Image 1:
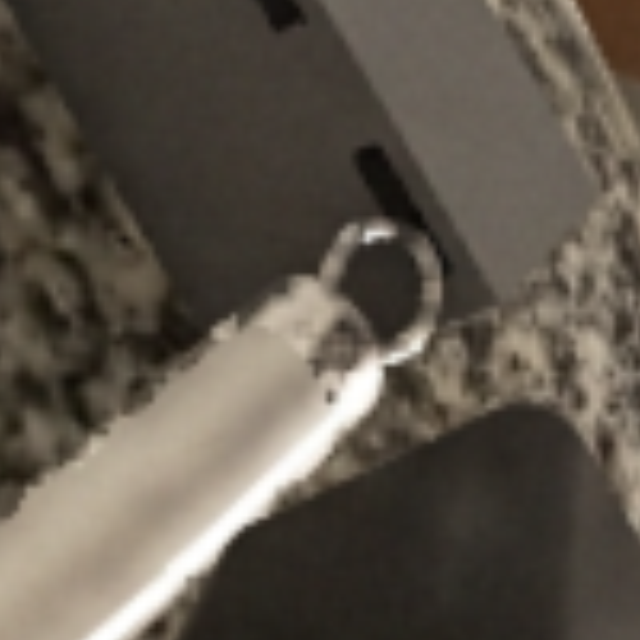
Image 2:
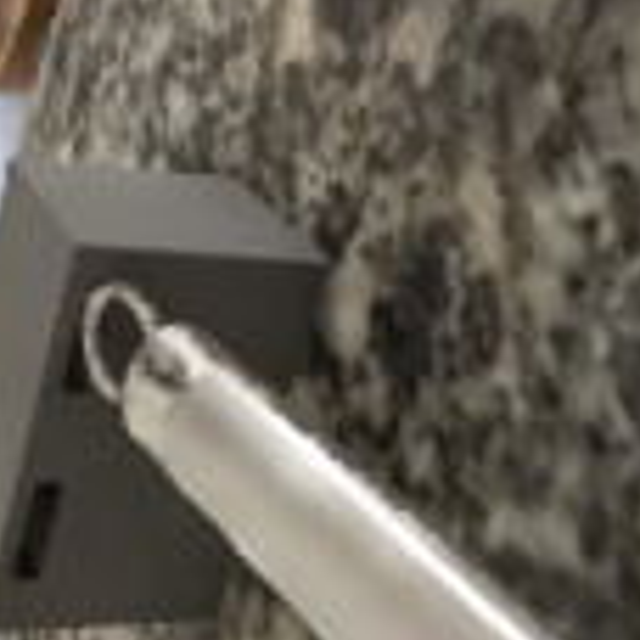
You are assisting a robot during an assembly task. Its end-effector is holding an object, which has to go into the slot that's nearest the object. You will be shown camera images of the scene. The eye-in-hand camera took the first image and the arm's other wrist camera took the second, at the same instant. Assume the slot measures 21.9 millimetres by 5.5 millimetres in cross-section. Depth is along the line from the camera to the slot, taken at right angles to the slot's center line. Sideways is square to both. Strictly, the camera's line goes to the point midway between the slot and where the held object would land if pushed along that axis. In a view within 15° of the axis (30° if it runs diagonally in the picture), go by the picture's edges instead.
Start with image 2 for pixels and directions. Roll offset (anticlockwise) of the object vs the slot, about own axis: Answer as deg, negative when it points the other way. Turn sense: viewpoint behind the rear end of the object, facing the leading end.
-2

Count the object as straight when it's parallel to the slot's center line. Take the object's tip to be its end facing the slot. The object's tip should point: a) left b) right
b

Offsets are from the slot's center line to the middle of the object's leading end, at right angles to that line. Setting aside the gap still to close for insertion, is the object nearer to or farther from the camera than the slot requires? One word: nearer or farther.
nearer

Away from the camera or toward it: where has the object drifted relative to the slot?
Toward it

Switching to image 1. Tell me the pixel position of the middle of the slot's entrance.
(402,213)

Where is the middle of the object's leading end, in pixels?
(429,245)

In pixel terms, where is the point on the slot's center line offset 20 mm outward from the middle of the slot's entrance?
(333,274)

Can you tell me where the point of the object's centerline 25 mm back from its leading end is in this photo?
(328,339)

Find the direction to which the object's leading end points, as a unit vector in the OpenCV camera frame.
[0.64, -0.37, 0.67]

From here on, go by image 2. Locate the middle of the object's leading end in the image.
(88,310)

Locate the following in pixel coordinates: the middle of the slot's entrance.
(87,338)

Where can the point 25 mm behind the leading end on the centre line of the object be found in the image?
(163,381)

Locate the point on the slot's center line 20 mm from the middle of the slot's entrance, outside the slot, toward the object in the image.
(128,401)

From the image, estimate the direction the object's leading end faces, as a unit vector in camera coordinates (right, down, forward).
[-0.49, -0.35, 0.80]

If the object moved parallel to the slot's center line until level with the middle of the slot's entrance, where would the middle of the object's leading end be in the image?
(87,309)

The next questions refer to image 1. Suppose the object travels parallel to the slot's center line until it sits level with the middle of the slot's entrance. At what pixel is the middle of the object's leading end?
(429,244)

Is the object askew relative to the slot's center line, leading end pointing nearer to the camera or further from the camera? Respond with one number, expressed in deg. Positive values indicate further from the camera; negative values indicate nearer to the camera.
-8

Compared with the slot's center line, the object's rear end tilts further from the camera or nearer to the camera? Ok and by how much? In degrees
further, 8 degrees
